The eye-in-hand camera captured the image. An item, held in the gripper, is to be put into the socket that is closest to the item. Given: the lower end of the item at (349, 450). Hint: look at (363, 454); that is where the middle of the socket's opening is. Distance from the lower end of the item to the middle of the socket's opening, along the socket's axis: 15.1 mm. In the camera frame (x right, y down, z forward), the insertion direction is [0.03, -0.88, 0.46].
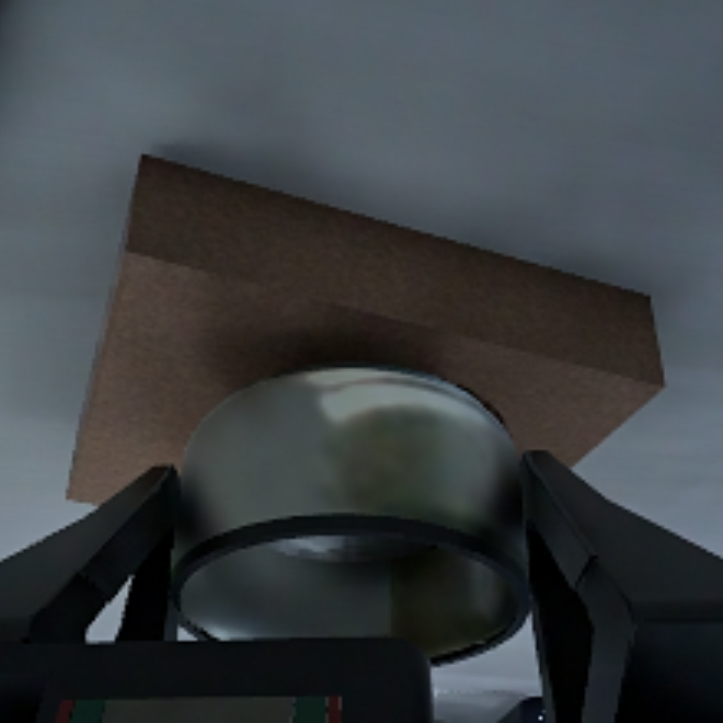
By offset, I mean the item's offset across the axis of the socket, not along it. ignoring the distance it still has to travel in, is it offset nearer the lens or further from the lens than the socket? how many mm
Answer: nearer the lens, 26.3 mm
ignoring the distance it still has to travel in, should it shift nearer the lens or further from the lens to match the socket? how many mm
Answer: further from the lens, 26.3 mm
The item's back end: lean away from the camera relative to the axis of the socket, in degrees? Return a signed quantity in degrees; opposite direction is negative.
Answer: -1
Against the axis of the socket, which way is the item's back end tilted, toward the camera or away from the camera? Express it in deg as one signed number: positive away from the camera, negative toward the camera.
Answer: -1
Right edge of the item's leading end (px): (499, 451)
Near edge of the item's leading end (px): (349, 357)
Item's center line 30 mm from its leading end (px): (347, 576)
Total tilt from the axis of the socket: 1°
